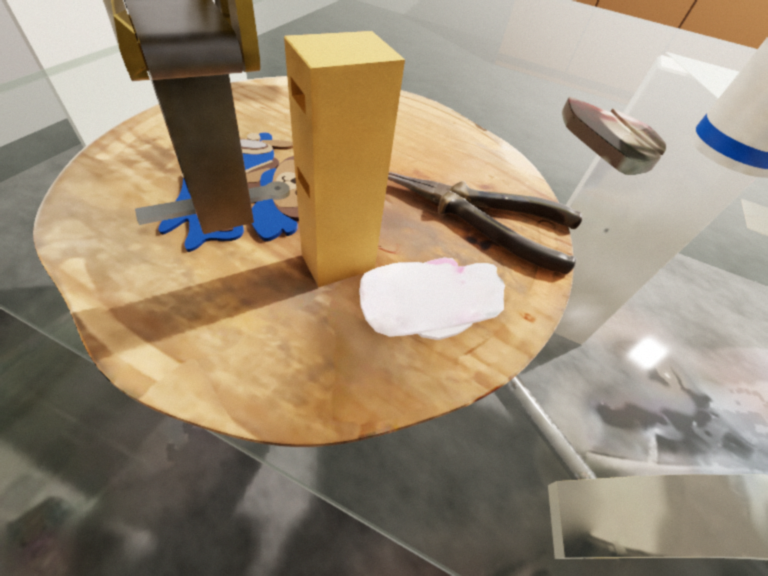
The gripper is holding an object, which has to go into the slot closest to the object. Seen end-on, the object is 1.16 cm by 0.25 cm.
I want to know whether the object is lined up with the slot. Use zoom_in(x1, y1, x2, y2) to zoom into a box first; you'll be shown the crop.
zoom_in(240, 130, 340, 230)
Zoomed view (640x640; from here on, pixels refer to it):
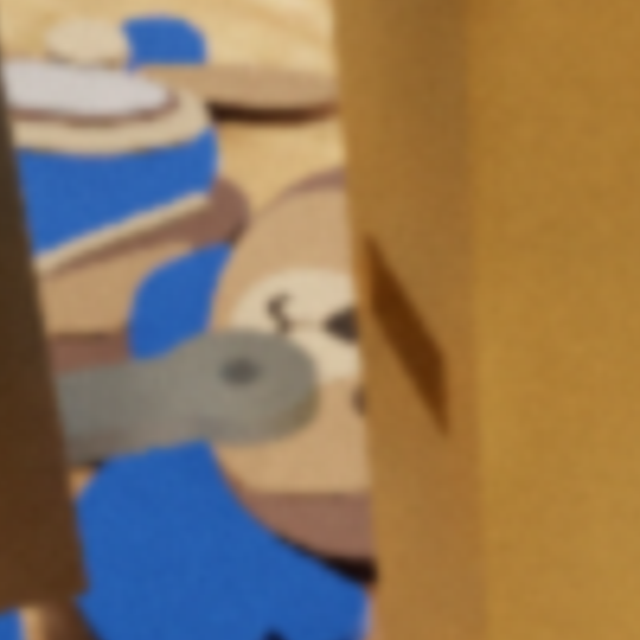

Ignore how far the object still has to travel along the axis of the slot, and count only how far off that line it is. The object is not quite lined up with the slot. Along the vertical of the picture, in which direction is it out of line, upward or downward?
Downward

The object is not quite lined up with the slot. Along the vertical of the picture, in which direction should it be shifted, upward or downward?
Upward

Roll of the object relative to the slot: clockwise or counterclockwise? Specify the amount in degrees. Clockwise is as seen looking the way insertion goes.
2° counterclockwise
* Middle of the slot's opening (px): [406, 334]
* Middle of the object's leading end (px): [315, 372]
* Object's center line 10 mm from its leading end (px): [185, 397]
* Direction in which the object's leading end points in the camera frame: [0.88, -0.28, 0.39]
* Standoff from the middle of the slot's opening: 7.3 mm
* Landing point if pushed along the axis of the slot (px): [406, 353]
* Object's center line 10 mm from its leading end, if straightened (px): [186, 399]
